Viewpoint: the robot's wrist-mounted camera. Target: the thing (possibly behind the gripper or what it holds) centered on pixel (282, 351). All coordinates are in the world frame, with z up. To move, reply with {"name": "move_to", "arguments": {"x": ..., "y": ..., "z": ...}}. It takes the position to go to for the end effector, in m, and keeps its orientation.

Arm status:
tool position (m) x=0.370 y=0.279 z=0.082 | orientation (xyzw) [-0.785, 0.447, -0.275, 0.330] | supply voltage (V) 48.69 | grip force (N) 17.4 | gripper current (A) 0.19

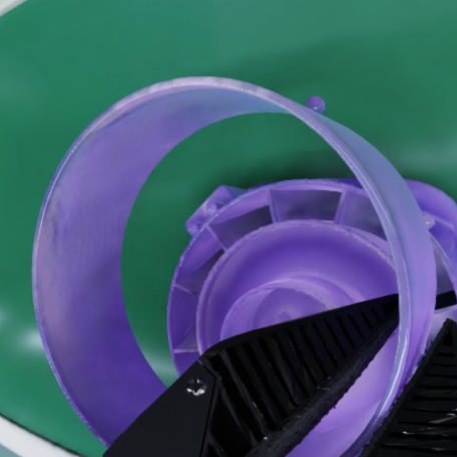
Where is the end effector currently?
x=0.370 y=0.279 z=0.082

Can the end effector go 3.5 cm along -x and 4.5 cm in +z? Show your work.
Now at x=0.370 y=0.279 z=0.082
Move by x=-0.035 y=0.000 z=0.045
x: 0.370 - 0.035 = 0.335
y: 0.279 + 0.000 = 0.279
z: 0.082 + 0.045 = 0.127
Answer: {"name": "move_to", "arguments": {"x": 0.335, "y": 0.279, "z": 0.127}}

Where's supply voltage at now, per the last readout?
48.69 V

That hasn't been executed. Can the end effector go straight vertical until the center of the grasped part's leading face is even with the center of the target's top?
{"name": "move_to", "arguments": {"x": 0.370, "y": 0.279, "z": 0.081}}
